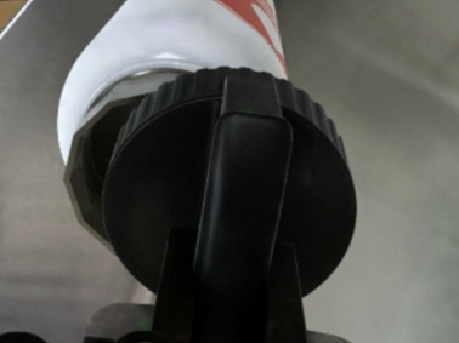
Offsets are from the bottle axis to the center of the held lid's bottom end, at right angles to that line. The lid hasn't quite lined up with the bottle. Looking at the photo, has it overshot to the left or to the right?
It has overshot to the right.

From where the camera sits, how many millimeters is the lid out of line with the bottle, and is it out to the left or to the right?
20.3 mm, to the right

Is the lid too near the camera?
Yes

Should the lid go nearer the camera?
No
